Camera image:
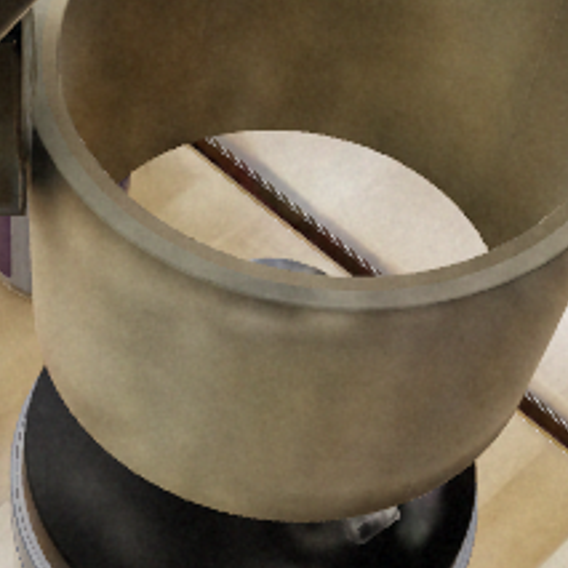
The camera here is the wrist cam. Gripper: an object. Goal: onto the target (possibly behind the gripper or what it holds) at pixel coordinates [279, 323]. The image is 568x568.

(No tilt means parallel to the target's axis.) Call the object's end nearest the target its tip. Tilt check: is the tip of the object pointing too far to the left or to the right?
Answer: right

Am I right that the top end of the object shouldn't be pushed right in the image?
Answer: No

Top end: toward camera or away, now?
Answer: toward

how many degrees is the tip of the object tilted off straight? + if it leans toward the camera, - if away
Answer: -1.5°
